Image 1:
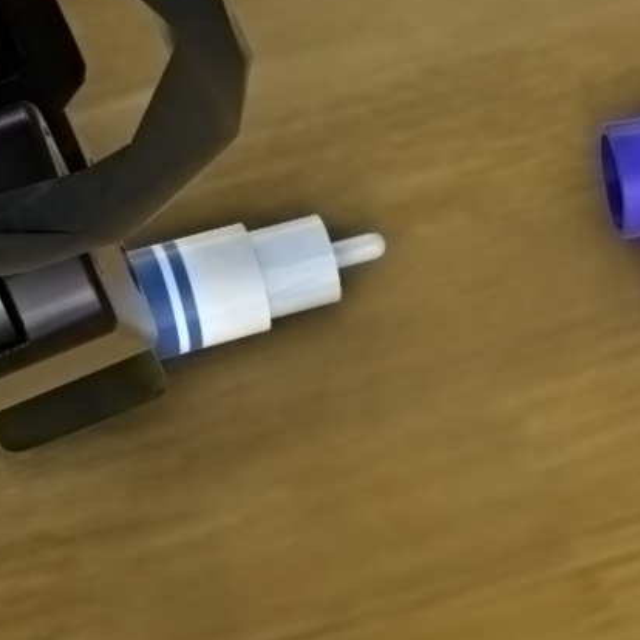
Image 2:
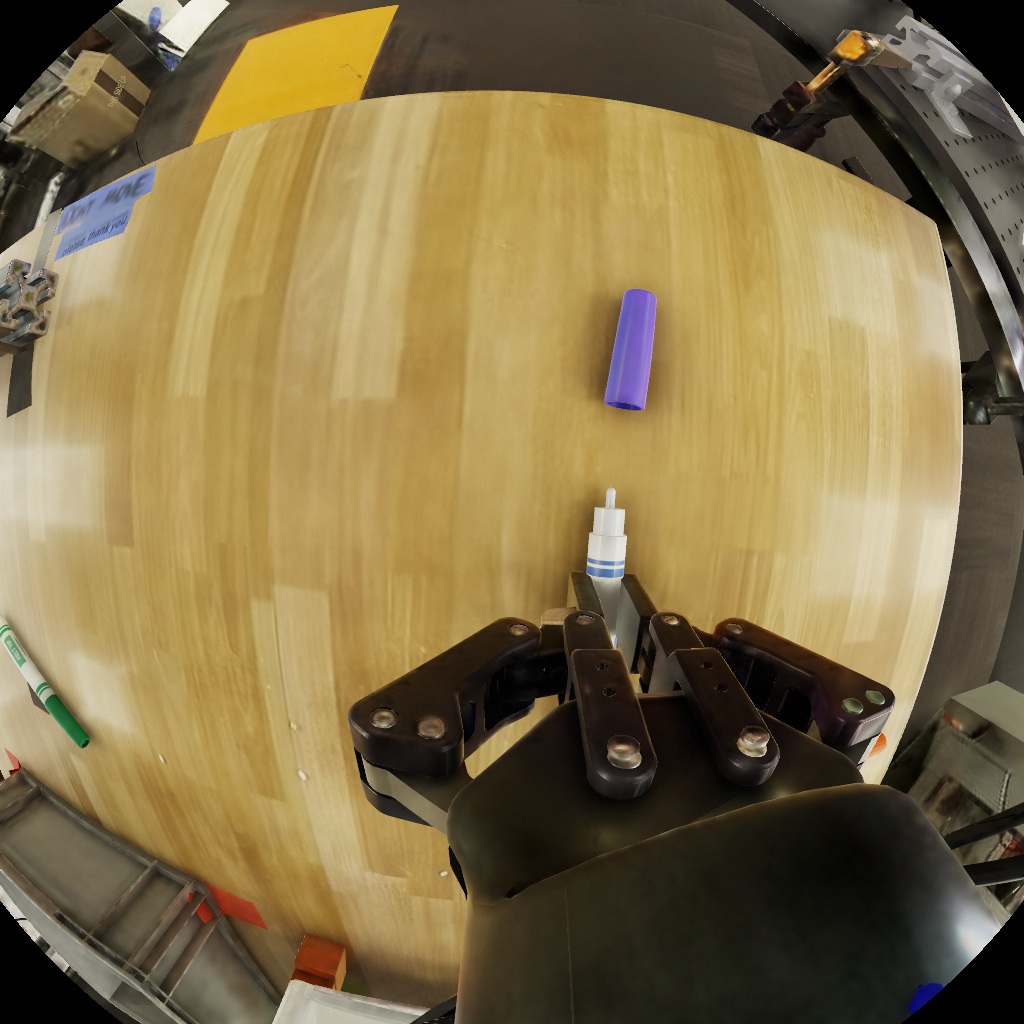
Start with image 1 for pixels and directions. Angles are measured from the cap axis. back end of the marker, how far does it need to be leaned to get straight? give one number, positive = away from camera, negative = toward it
+6°

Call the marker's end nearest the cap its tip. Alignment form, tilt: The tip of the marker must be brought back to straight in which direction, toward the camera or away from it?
The tip must be brought back 6° toward the camera.

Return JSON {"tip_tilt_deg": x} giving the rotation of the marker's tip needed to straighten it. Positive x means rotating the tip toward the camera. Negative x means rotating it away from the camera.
{"tip_tilt_deg": 6}

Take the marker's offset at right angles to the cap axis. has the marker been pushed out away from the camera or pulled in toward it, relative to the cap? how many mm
pushed out away from the camera, 1.4 mm

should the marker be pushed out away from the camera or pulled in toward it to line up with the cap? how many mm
pulled in toward the camera, 1.4 mm

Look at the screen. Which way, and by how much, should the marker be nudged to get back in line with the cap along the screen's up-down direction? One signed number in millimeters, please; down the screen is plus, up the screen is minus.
-2.6 mm

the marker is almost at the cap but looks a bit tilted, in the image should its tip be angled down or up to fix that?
its tip should be angled down.
